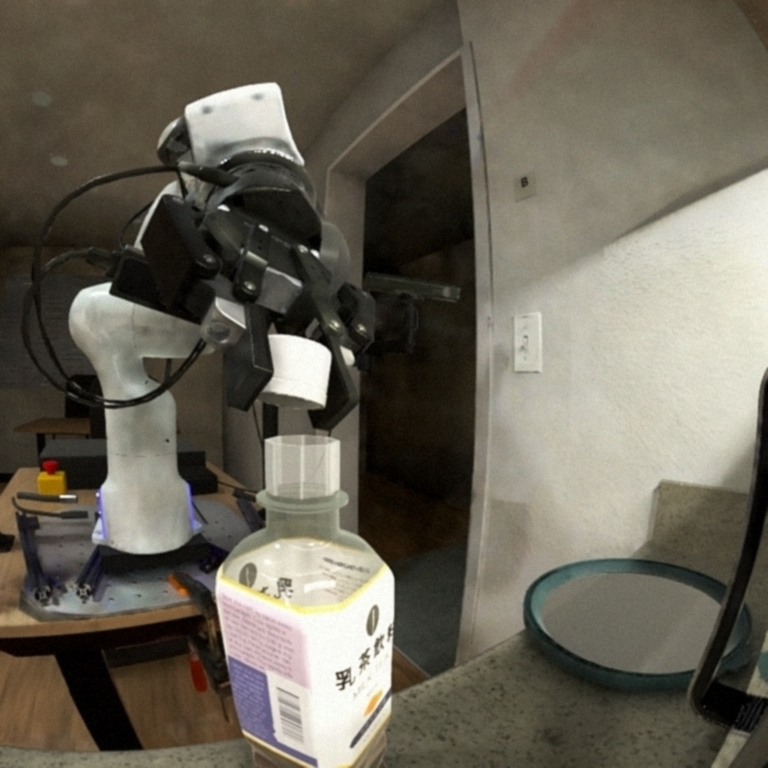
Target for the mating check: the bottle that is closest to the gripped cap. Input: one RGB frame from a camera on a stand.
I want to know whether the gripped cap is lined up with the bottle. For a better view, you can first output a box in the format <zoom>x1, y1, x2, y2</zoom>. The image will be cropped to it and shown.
<zoom>190, 290, 370, 470</zoom>
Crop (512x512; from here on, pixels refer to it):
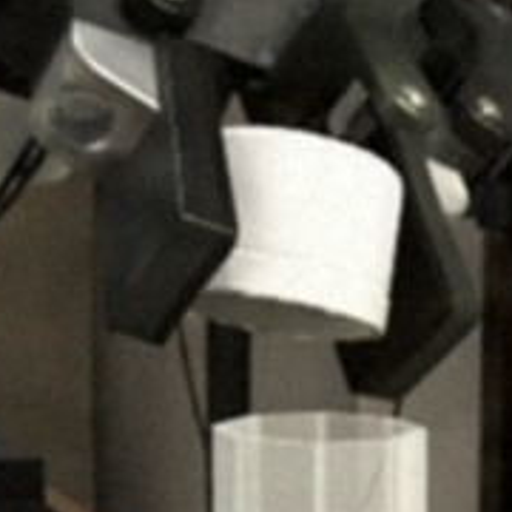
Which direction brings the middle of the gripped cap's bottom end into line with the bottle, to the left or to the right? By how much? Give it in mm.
7 mm right
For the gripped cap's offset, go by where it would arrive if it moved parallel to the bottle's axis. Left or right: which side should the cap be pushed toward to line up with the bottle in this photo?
right
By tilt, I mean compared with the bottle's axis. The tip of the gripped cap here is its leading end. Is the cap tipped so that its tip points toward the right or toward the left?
Its tip points toward the left.
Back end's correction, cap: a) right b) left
b
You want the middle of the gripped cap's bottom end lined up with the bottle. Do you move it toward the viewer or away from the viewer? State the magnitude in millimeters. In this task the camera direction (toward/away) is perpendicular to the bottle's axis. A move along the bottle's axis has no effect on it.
Unclear from this view: somewhere between 17 mm toward and 7 mm toward. A closer look or another angle would help.
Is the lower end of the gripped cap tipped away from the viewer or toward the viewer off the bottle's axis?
toward
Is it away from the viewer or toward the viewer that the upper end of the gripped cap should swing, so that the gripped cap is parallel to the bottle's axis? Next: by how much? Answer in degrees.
10.3° toward
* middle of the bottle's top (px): [319, 427]
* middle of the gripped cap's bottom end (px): [264, 320]
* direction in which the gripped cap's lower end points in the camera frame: [-0.14, 0.97, -0.21]
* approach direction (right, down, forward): [-0.02, 1.00, 0.00]
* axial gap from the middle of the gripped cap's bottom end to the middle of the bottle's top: 13 mm
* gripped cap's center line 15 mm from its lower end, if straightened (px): [267, 206]
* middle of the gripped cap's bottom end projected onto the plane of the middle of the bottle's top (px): [264, 414]
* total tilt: 14.0°
